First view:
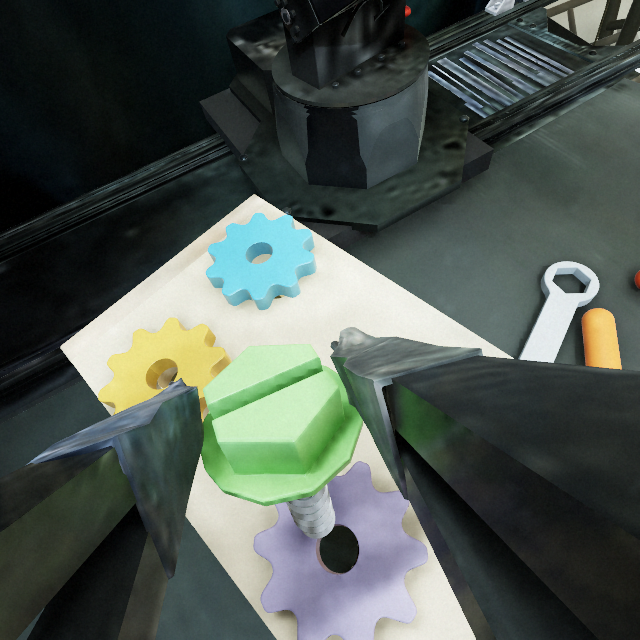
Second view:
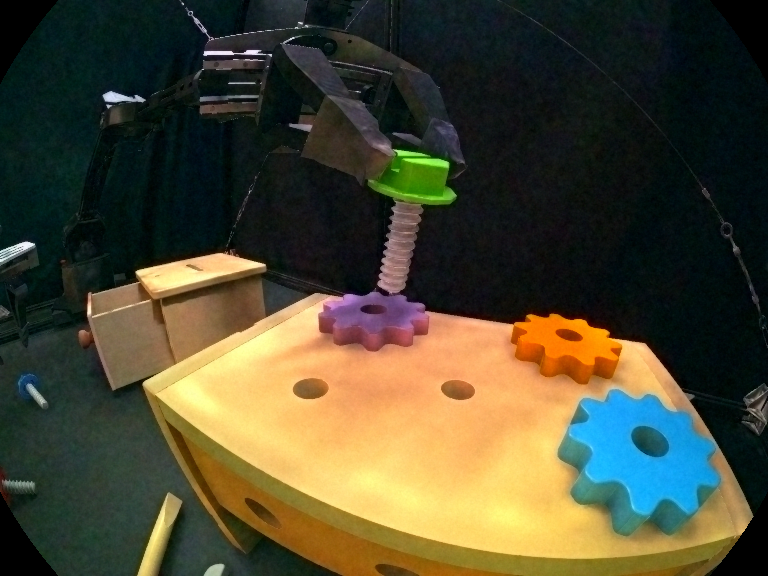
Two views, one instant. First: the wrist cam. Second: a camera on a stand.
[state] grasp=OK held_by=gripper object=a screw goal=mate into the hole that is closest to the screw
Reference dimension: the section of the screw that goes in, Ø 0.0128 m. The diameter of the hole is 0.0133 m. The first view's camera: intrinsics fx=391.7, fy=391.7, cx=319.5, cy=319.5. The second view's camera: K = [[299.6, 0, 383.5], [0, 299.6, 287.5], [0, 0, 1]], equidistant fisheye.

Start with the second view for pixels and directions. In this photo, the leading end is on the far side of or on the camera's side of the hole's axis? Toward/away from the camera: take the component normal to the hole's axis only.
Camera's side
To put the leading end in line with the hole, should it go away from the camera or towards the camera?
Away
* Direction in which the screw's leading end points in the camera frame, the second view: [-0.16, 0.81, 0.56]
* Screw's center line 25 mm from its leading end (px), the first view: (302, 476)
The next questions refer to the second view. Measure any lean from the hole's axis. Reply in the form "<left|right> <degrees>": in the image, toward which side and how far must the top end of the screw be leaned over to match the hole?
left 8
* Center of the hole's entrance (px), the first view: (337, 548)
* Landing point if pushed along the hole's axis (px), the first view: (322, 521)
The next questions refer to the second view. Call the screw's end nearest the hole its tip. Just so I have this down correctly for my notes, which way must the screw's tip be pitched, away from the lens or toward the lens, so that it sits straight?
Toward
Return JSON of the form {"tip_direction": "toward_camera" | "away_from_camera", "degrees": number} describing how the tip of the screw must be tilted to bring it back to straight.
{"tip_direction": "toward_camera", "degrees": 17}
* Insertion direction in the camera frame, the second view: [-0.03, 0.96, 0.29]
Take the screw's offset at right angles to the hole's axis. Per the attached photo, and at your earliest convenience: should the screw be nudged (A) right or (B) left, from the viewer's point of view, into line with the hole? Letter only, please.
B
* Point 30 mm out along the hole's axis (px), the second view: (375, 247)
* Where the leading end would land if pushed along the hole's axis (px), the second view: (388, 313)
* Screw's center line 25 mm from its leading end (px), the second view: (399, 238)
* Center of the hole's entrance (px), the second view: (374, 308)
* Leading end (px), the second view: (389, 287)
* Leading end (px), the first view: (317, 519)
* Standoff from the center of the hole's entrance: 12.8 mm
